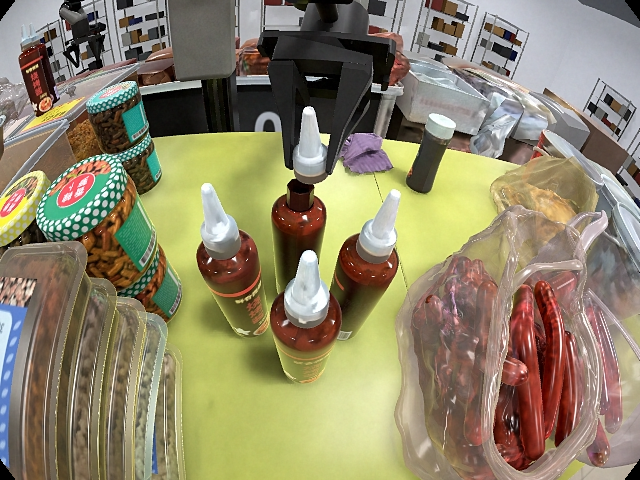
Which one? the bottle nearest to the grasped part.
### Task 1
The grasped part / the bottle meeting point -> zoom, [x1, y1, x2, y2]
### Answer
[230, 80, 370, 220]
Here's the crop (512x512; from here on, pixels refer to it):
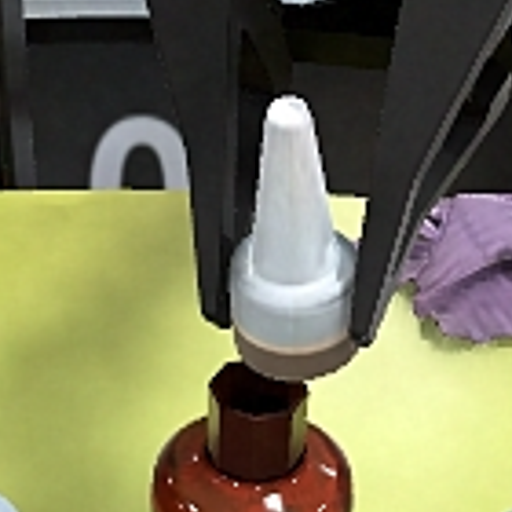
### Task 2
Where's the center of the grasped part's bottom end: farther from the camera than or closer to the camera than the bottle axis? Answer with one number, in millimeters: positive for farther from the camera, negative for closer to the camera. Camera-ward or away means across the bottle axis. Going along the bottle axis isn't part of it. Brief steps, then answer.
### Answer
Leading end at x=298, y=334, bottle at x=258, y=387
Gap along the axis ≈ 12.9 mm
Pushed straight on, it lands at x=294, y=380
Its miss has a component of 9.7 px farther from the camera
Scale that way ≈ 2.86 px/mm
Offset = 9.7 / 2.86 = 3.4 mm
So: 3.4
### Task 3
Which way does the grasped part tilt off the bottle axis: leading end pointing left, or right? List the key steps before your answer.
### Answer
Leading end at x=298, y=334
50 mm back along its center line: x=288, y=143
If it were straight, that would be at x=320, y=124
The difference has a component of 30.2 px left
At about 5.52 px/mm, that's 30.2 / 5.52 = 5.5 mm
Its tail end leans asin(5.5 / 50) = 6° that way, so its leading end points right
So: Right
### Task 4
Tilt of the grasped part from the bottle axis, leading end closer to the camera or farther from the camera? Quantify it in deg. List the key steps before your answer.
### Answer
If it were straight, the grasped part would be seen about 53° from end-on
It's seen about 45° from end-on
Its tail end leans 53 - 45 = 8° closer to the camera, so its leading end points farther from the camera
So: 8° farther
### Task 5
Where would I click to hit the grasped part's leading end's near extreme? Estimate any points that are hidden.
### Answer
x=296, y=382
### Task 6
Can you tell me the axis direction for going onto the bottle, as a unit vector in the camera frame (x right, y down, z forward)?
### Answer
[-0.10, 0.62, 0.78]
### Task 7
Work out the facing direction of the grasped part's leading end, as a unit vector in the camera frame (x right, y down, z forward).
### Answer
[0.01, 0.50, 0.87]
